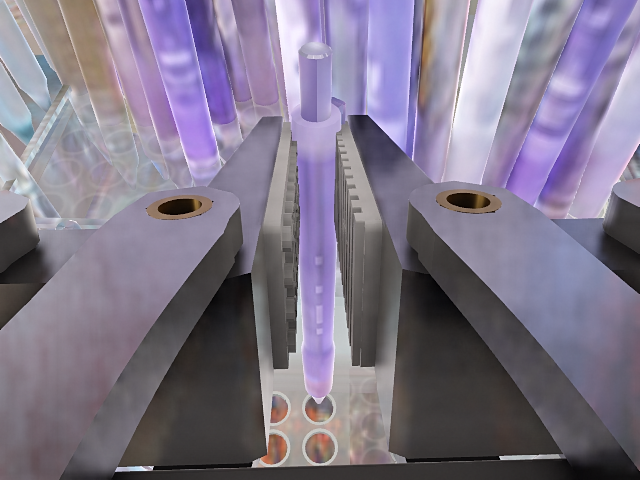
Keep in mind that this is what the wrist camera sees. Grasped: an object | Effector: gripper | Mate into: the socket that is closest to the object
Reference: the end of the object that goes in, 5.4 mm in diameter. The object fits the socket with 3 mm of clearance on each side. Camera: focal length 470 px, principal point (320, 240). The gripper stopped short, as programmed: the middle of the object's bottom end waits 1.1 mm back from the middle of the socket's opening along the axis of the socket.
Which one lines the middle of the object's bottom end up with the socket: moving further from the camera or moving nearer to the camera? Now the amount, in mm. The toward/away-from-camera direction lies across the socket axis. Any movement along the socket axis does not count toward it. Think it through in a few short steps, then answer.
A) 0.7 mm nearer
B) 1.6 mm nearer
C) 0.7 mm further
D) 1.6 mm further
Leading end at (318, 402), socket at (319, 407)
Gap along the axis ≈ 1.1 mm
Pushed straight in, it lands at (318, 403)
Its miss has a component of 3.9 px further from the camera
Scale that way ≈ 2.51 px/mm
Offset = 3.9 / 2.51 = 1.6 mm
Final answer: B

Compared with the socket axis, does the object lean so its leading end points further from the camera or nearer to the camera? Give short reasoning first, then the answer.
If it were straight, the object would be seen about 17° from end-on
It's seen about 24° from end-on
Its top leans 24 - 17 = 7° further from the camera, so its leading end points nearer to the camera
Final answer: Nearer

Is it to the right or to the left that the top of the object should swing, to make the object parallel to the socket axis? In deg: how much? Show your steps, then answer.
Leading end at (318, 402)
50 mm back along its center line: (318, 337)
If it were straight, that would be at (319, 353)
The difference has a component of 1.9 px to the left
At about 3.12 px/mm, that's 1.9 / 3.12 = 0.6 mm
Its top leans asin(0.6 / 50) = 1° that way, so its leading end points to the right
Final answer: Right, 1 degree
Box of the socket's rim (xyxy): [304, 393, 333, 422]
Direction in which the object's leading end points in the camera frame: [0.00, 0.68, 0.74]
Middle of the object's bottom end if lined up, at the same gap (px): (319, 406)
